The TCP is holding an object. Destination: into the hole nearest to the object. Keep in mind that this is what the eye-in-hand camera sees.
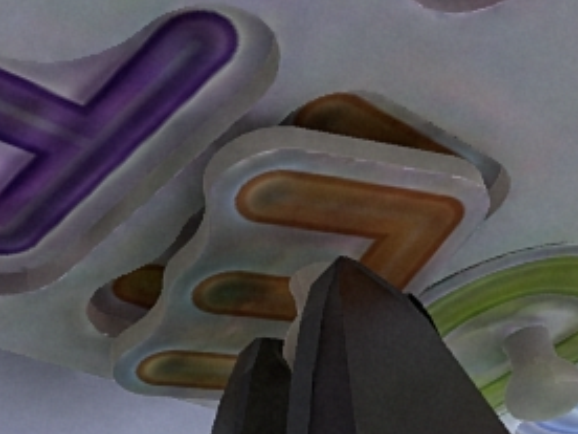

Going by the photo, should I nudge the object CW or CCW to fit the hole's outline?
Nudge it 18° CW.
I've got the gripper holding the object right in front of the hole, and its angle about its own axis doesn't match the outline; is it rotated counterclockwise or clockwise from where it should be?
It's rotated 18° counterclockwise from where it should be.
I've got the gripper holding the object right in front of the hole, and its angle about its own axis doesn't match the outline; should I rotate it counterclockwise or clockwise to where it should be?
Rotate it 18° clockwise.
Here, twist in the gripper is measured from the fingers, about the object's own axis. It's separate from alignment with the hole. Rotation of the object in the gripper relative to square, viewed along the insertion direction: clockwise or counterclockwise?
Counterclockwise
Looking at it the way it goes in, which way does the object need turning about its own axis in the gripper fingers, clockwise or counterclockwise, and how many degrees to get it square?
15° clockwise
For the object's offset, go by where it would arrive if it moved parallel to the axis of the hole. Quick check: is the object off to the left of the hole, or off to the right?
It's off to the left.
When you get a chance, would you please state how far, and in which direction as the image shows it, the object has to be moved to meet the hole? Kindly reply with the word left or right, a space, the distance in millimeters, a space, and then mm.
right 1.7 mm
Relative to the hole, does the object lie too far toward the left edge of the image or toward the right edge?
It lies too far toward the left edge.
